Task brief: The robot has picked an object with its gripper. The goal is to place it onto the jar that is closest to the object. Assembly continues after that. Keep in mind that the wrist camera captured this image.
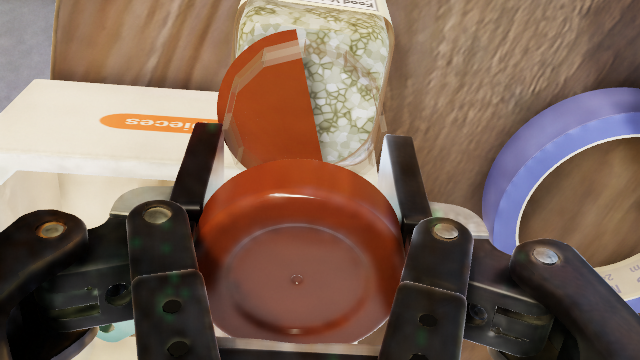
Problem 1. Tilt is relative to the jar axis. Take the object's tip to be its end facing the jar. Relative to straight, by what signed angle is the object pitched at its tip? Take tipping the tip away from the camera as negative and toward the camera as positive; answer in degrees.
+3.7°

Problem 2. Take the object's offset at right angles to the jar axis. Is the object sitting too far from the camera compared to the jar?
Yes

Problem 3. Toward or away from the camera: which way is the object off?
Away from the camera
